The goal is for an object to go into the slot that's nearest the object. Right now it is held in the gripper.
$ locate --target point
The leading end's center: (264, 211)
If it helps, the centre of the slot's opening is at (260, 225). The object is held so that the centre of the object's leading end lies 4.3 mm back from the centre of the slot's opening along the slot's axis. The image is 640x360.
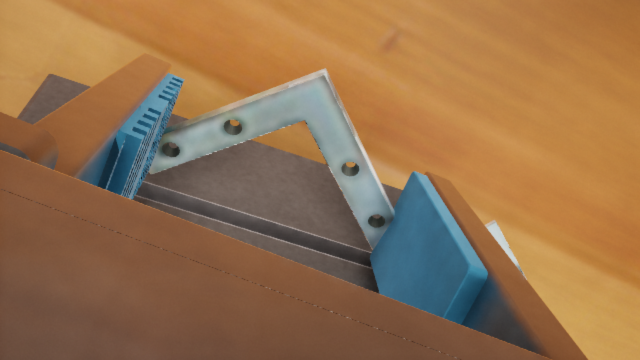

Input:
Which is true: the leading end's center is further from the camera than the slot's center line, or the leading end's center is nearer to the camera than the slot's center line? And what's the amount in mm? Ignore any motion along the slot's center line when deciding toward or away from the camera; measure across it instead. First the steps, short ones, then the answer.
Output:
Leading end at (264, 211), slot at (260, 225)
Gap along the axis ≈ 4.3 mm
Pushed straight in, it lands at (258, 225)
Its miss has a component of 0.3 px nearer to the camera
Scale that way ≈ 3.16 px/mm
Offset = 0.3 / 3.16 = 0.1 mm
Final answer: Nearer, 0.1 mm
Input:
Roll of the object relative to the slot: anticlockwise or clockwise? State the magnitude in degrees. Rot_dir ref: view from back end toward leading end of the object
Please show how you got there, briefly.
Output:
Across its leading end, its midline runs from (146, 170) to (377, 249)
Matched to the slot, that would run from (145, 172) to (377, 247)
So it's rolled about 1° clockwise
Final answer: Clockwise, 1°
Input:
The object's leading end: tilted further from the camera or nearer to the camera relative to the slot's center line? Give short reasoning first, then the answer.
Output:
If it were straight, the object would be seen about 50° from end-on
It's seen about 51° from end-on
Its back end leans 51 - 50 = 1° further from the camera, so its leading end points nearer to the camera
Final answer: Nearer
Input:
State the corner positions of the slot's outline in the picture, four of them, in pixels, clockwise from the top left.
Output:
(138, 180), (377, 255), (377, 269), (132, 193)
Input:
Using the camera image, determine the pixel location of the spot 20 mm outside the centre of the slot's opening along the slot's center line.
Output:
(290, 155)
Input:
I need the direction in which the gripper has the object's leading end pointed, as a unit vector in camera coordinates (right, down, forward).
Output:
[-0.35, 0.74, 0.57]
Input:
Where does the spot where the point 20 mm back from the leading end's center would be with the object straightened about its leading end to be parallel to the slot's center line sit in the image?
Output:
(295, 137)
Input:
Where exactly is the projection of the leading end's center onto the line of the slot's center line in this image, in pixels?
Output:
(266, 211)
